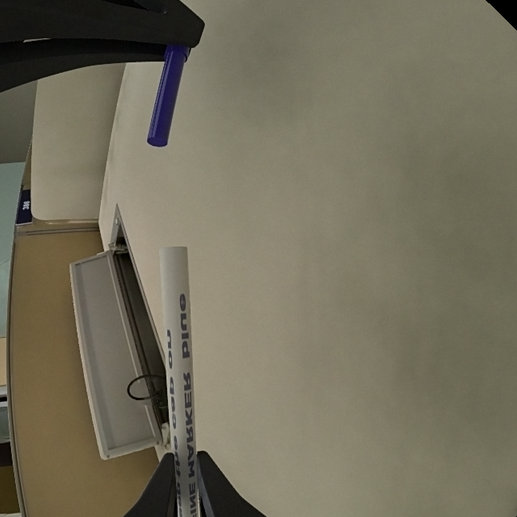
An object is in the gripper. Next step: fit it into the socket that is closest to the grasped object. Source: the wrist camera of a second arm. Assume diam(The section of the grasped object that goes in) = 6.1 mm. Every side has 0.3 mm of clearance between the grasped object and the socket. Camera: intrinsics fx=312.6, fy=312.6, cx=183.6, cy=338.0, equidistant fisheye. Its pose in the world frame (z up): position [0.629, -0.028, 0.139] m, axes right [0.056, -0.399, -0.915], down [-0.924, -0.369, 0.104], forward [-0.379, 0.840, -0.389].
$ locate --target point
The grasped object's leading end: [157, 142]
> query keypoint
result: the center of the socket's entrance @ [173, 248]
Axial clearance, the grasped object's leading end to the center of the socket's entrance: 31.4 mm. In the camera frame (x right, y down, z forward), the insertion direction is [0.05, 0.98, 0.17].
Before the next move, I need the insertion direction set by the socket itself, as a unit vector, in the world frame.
[-0.97, -0.24, -0.01]
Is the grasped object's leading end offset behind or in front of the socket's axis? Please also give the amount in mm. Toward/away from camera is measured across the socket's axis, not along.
Can't tell exactly from this view: somewhere between 11 mm in front and 0 mm. A closer look or another angle would help.
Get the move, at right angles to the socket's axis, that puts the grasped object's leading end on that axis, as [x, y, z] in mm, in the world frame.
[-1.0, 4.3, -5.3]
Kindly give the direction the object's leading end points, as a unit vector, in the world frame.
[-0.96, -0.22, 0.19]
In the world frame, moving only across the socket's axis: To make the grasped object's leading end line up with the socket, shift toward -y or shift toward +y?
+y
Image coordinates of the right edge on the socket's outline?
[185, 247]
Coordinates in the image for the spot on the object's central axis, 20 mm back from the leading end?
[167, 91]
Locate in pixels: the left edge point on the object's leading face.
[146, 141]
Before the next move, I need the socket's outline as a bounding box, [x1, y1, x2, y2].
[161, 246, 185, 249]
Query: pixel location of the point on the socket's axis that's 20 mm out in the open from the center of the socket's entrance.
[170, 183]
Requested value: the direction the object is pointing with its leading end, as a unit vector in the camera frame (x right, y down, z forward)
[-0.13, 0.99, 0.10]
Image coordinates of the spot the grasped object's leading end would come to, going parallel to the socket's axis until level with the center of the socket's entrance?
[161, 246]
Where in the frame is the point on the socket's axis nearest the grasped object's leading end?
[168, 149]
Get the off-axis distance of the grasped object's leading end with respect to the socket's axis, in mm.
7
